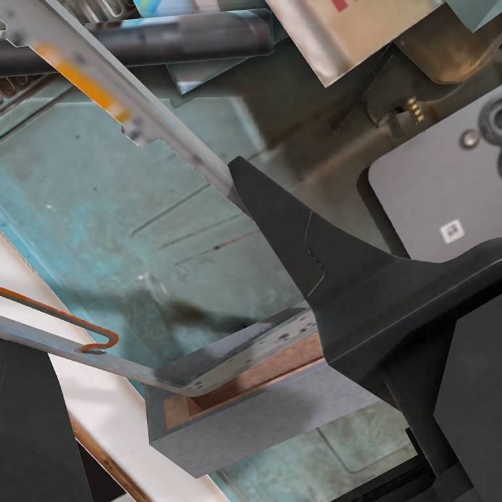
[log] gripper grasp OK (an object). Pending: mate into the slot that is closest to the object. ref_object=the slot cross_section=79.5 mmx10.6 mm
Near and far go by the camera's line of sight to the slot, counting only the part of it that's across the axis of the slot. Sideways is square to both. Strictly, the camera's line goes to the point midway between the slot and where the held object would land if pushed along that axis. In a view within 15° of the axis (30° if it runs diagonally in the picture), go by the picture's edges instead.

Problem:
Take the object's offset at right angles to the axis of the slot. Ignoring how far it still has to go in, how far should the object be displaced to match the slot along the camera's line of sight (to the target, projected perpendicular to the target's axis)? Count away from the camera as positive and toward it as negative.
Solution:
-0.9 mm
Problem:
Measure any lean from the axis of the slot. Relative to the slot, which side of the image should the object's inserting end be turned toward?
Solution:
Left
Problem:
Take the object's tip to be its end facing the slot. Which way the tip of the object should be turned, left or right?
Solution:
It should be turned to the left.
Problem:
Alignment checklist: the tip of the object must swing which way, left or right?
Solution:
left
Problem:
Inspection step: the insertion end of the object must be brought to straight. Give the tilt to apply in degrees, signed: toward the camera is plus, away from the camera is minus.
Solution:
8°
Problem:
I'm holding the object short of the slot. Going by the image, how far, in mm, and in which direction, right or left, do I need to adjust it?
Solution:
2.4 mm, left
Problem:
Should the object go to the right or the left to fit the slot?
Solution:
It should go to the left.
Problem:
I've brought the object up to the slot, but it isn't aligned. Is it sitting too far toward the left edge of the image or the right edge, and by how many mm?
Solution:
The right edge, 2.4 mm
